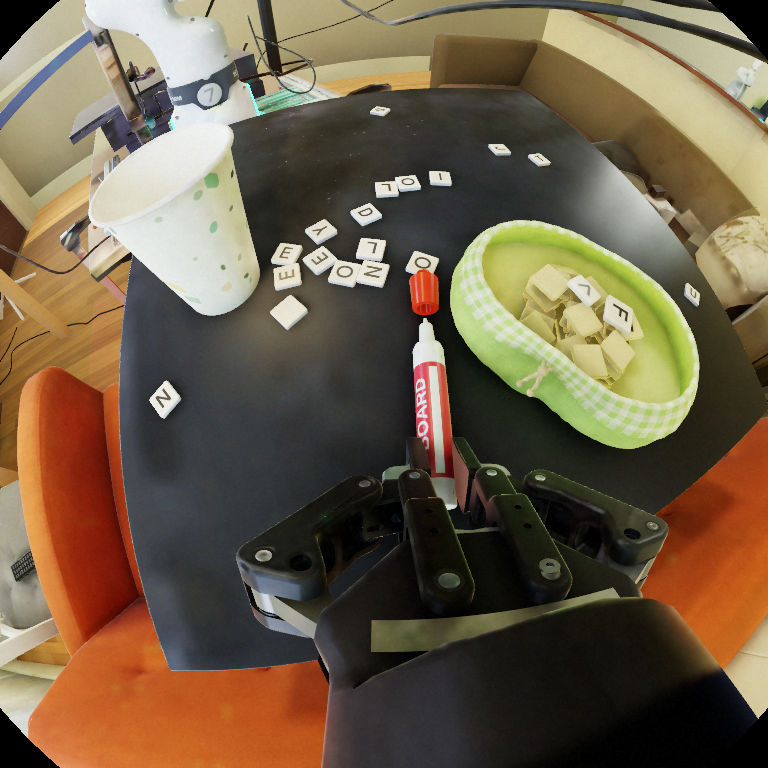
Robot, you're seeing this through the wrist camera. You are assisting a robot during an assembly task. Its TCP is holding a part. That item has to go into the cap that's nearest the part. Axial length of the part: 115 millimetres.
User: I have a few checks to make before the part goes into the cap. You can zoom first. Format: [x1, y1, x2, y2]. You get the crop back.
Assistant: [370, 280, 470, 380]
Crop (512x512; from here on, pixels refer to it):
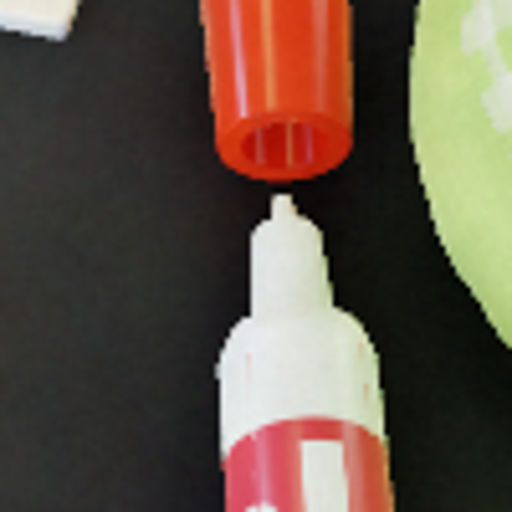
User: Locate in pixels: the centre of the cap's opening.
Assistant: [284, 146]
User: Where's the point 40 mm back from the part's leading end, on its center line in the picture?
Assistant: [307, 476]
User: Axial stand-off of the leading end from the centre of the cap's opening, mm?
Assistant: 4.6 mm
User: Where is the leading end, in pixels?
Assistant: [282, 198]
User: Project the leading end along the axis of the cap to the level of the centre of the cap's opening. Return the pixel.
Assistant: [280, 166]
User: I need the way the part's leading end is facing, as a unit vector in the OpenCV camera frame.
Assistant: [0.00, -0.86, 0.51]
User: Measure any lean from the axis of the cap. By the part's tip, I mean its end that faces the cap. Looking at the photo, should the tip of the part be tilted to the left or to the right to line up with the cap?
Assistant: To the right.
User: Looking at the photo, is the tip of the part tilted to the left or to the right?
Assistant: To the left.
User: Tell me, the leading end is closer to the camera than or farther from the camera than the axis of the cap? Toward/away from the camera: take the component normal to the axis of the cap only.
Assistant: farther
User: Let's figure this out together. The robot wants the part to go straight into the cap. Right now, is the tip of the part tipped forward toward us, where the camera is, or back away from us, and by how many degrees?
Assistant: Back away from us, 10 degrees.
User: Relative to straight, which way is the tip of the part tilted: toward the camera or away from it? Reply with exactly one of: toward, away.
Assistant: away
